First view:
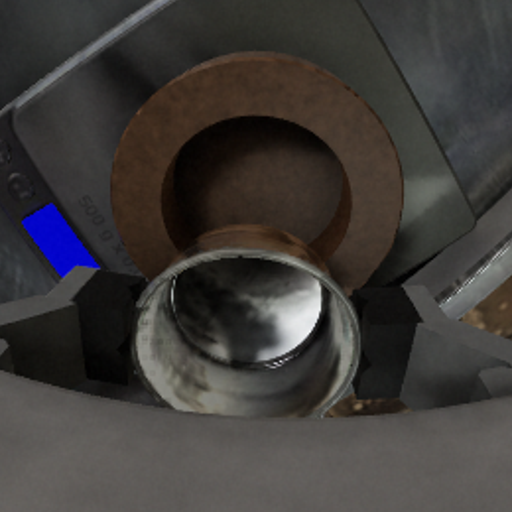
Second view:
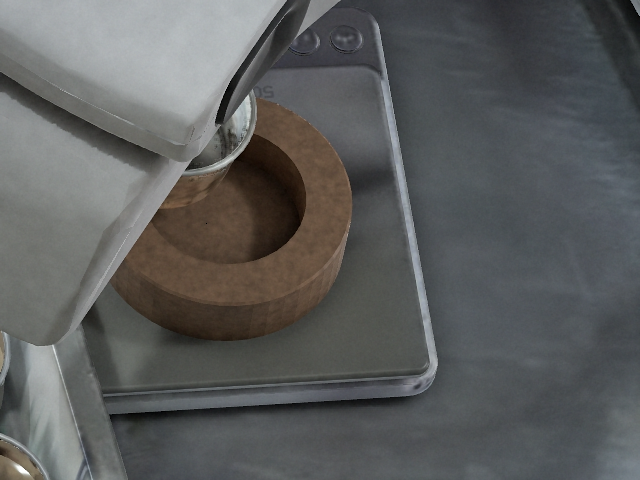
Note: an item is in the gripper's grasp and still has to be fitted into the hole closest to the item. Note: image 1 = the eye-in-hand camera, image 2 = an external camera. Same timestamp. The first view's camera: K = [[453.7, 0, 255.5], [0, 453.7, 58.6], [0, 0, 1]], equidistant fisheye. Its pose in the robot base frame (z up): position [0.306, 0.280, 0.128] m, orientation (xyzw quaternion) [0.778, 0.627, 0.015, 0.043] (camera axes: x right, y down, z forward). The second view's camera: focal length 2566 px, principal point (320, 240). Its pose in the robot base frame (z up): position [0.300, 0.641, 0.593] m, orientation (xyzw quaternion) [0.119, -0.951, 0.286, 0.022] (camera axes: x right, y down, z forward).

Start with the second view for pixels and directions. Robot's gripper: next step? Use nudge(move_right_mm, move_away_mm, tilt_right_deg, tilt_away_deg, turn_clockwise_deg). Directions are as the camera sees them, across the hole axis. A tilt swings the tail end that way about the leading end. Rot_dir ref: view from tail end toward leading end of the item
nudge(19.3, -9.0, -9, 4, 0)
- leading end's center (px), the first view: (247, 301)
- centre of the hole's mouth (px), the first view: (255, 209)
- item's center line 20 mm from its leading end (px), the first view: (244, 345)
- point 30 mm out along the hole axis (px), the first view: (249, 282)
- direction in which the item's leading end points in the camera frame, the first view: [0.01, 0.09, 1.00]
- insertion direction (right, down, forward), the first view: [0.03, -0.09, 1.00]
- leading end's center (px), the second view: (156, 145)
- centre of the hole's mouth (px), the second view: (225, 194)
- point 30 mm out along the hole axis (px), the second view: (234, 129)
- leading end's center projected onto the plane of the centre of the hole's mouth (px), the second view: (155, 157)
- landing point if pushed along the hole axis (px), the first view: (249, 287)
